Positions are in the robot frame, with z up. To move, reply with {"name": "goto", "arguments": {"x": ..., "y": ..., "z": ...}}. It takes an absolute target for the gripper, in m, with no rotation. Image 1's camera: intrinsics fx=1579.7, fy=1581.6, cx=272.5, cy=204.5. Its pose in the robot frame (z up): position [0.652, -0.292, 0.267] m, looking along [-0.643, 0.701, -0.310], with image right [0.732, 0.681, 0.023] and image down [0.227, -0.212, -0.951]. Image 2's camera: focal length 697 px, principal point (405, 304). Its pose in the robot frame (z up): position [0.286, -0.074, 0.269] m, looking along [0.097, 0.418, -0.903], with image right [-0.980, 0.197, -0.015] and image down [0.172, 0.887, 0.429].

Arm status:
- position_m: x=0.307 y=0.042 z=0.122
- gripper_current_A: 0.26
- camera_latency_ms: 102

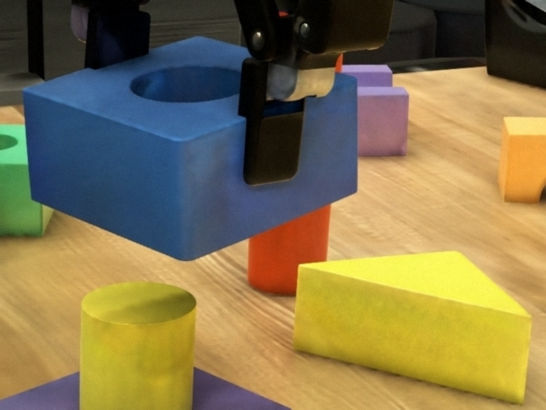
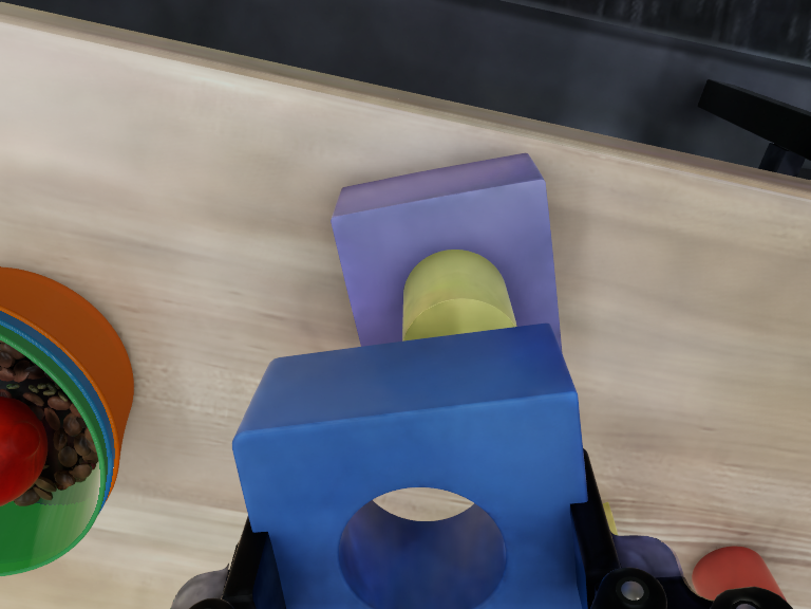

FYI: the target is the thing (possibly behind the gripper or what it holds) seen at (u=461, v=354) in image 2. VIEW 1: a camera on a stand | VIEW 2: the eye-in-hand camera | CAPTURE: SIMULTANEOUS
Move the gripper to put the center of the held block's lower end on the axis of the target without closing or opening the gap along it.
{"name": "goto", "arguments": {"x": 0.293, "y": 0.030, "z": 0.122}}

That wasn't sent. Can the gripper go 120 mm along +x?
{"name": "goto", "arguments": {"x": 0.427, "y": 0.042, "z": 0.122}}
